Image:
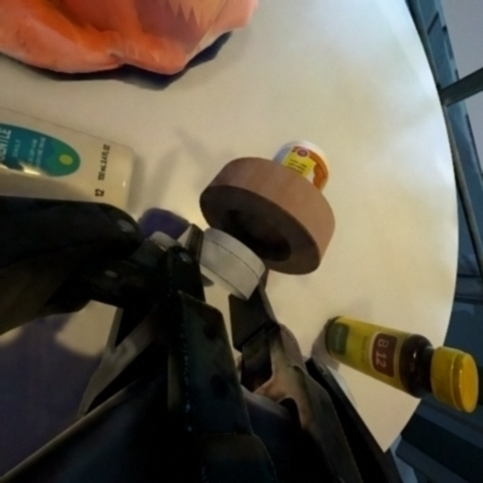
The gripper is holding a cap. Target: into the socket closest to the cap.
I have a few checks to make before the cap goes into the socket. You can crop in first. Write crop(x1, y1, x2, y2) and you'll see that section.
crop(180, 150, 340, 310)
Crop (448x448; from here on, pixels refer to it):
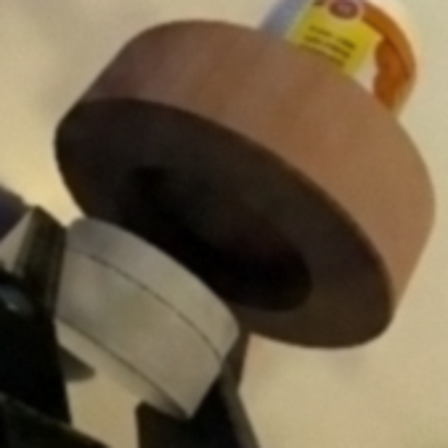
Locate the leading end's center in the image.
(152, 282)
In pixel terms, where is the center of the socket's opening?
(207, 245)
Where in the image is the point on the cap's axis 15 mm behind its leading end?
(106, 347)
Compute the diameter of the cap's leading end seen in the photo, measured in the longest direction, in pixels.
202 px
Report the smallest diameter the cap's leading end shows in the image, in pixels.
52 px
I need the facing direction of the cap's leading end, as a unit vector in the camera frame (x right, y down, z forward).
[0.54, -0.78, 0.31]
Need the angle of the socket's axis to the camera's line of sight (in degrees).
65 deg
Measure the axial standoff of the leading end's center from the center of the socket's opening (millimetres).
11.5 mm
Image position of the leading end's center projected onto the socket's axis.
(177, 292)
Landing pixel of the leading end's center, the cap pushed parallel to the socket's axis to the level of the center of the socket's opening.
(182, 236)
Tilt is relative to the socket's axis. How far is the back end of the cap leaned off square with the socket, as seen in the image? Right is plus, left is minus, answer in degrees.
-2°
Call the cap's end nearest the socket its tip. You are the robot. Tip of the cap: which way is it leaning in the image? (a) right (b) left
a
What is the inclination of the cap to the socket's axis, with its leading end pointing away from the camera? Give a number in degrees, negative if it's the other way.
-4
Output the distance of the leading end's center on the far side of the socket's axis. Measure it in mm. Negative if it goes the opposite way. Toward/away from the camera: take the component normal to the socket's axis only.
+2.7
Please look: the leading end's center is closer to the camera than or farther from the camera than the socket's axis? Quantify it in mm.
Farther, 2.7 mm
